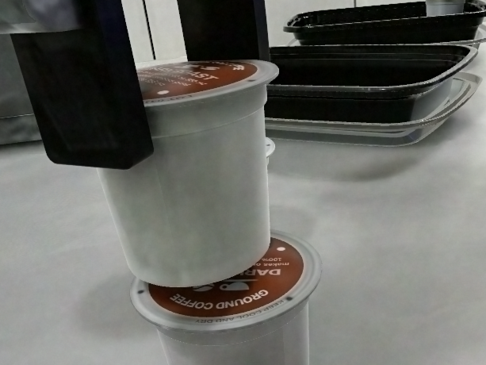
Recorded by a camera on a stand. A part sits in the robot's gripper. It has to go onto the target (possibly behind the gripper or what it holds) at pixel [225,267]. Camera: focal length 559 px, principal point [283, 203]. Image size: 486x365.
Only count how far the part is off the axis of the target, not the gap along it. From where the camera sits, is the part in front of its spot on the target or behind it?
behind
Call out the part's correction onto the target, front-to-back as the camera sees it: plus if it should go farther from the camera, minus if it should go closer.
-2 mm
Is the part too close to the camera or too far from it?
Too far
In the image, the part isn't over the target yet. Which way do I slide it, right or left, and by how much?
Right, 6 mm
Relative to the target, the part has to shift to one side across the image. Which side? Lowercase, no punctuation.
right
